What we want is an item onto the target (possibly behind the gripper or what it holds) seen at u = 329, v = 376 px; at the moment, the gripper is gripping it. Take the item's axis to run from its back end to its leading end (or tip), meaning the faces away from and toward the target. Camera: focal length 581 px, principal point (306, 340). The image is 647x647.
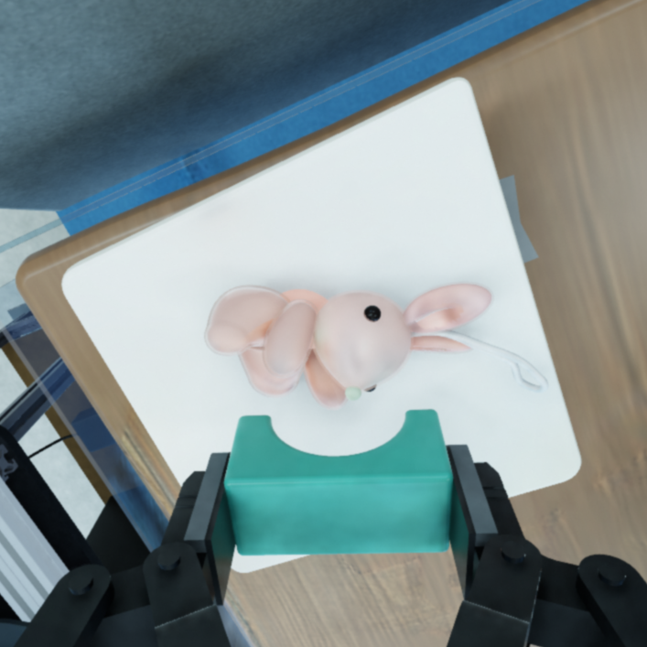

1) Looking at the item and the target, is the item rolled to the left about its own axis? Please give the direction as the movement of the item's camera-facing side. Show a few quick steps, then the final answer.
Across its leading end, its midline runs from (244, 449) to (435, 444)
Matched to the target, that would run from (253, 473) to (430, 418)
So it's rolled about 19° to the right
So: no
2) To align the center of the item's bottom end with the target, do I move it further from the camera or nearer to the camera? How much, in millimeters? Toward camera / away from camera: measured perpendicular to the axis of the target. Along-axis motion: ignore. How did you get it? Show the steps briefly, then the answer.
Leading end at (338, 447), target at (329, 376)
Gap along the axis ≈ 32.0 mm
Pushed straight on, it lands at (339, 397)
Its miss has a component of 20.9 px further from the camera
Scale that way ≈ 2.45 px/mm
Offset = 20.9 / 2.45 = 8.5 mm
So: 8.5 mm nearer
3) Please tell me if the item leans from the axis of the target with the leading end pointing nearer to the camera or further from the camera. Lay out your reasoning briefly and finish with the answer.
If it were straight, the item would be seen about 34° from end-on
It's seen about 40° from end-on
Its back end leans 40 - 34 = 6° further from the camera, so its leading end points nearer to the camera
So: nearer
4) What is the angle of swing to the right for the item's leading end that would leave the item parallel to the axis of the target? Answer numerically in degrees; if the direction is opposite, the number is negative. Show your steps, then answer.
Leading end at (338, 447)
30 mm back along its center line: (339, 520)
If it were straight, that would be at (338, 510)
The difference has a component of 1.2 px to the right
At about 3.73 px/mm, that's 1.2 / 3.73 = 0.3 mm
Its back end leans asin(0.3 / 30) = 1° that way, so its leading end points to the left
So: 1
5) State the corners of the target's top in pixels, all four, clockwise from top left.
(42, 265), (468, 74), (587, 477), (236, 579)
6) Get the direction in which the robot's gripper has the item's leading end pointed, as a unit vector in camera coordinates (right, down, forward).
[0.04, -0.50, 0.87]
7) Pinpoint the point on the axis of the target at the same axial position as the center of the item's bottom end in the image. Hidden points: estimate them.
(327, 423)
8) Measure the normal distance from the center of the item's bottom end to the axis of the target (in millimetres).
9.3
